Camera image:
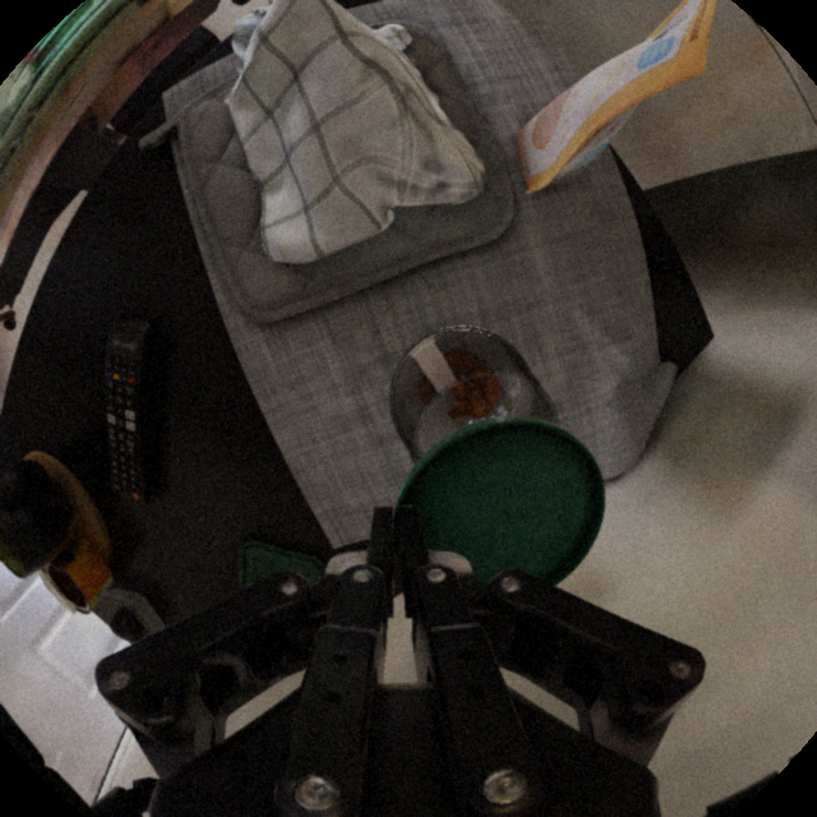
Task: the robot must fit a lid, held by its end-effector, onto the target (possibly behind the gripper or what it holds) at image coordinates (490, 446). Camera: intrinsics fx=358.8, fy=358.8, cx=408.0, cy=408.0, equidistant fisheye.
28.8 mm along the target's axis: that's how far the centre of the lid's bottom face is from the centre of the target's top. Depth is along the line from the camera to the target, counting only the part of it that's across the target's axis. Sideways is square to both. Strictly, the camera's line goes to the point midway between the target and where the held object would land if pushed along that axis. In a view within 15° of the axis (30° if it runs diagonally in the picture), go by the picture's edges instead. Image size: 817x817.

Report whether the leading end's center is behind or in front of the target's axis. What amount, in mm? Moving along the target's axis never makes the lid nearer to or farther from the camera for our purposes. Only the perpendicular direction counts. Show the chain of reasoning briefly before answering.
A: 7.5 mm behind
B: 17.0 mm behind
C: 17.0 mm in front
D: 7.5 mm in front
Leading end at (502, 519), target at (490, 446)
Gap along the axis ≈ 28.8 mm
Pushed straight on, it lands at (487, 484)
Its miss has a component of 31.3 px away from the viewer
Scale that way ≈ 1.84 px/mm
Offset = 31.3 / 1.84 = 17.0 mm
So: B
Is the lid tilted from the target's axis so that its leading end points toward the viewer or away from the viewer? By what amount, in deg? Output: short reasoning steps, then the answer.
If it were straight, the lid would be seen about 40° from end-on
It's seen about 36° from end-on
Its rear end leans 40 - 36 = 4° toward the viewer, so its leading end points away from the viewer
So: Away, 4 deg
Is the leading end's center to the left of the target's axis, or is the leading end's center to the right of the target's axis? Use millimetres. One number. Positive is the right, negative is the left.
-9.4
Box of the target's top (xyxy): [413, 370, 561, 510]
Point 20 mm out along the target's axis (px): (502, 467)
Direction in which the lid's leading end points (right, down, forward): [-0.03, -0.24, 0.97]
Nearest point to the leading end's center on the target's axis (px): (508, 477)
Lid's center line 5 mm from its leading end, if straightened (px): (505, 526)
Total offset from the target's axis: 19.4 mm
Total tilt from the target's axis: 4 deg
